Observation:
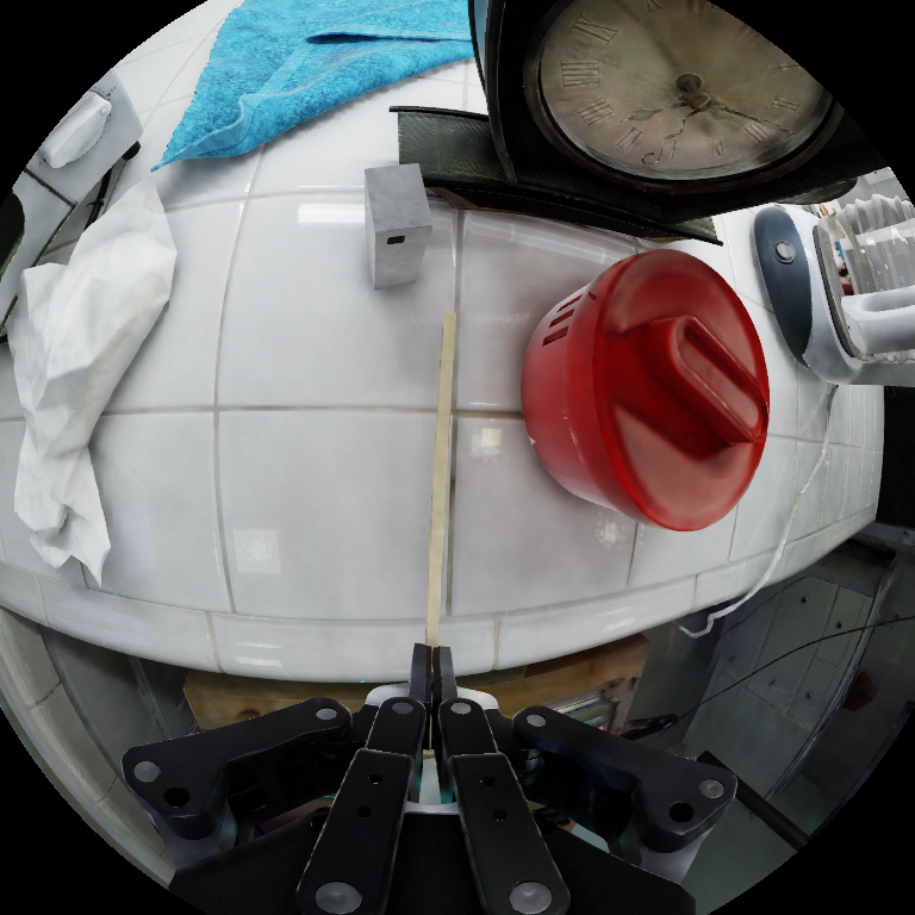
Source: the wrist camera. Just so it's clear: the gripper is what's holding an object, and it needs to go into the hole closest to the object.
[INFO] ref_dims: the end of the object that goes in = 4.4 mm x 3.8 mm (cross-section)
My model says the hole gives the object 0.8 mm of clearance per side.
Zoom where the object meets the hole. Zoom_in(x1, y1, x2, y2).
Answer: zoom_in(350, 210, 550, 410)
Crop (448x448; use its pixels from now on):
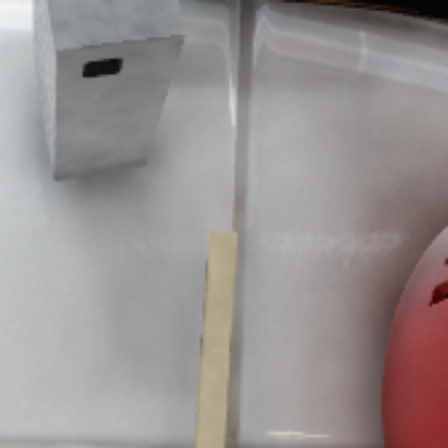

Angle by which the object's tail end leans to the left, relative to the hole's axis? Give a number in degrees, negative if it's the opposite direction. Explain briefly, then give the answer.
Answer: Leading end at (223, 235)
20 mm back along its center line: (214, 359)
If it were straight, that would be at (250, 359)
The difference has a component of 34.8 px to the left
At about 6.67 px/mm, that's 34.8 / 6.67 = 5.2 mm
Its tail end leans asin(5.2 / 20) = 15° that way, so its leading end points to the right
Final answer: 15

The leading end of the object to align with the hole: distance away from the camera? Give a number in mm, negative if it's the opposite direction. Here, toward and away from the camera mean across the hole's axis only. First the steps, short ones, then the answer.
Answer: Leading end at (223, 235), hole at (102, 68)
Gap along the axis ≈ 28.6 mm
Pushed straight in, it lands at (187, 75)
Its miss has a component of 24.9 px further from the camera
Scale that way ≈ 2.79 px/mm
Offset = 24.9 / 2.79 = 8.9 mm
Final answer: -8.9

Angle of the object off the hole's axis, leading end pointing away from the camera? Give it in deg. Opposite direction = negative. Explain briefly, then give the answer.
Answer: If it were straight, the object would be seen about 75° from end-on
It's seen about 69° from end-on
Its tail end leans 75 - 69 = 6° nearer to the camera, so its leading end points further from the camera
Final answer: 6
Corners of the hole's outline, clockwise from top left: (83, 62), (123, 57), (120, 73), (82, 78)
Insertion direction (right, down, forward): [-0.20, -0.97, -0.13]
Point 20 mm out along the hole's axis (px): (125, 183)
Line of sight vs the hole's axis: 62°
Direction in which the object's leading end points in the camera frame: [0.06, -1.00, -0.02]
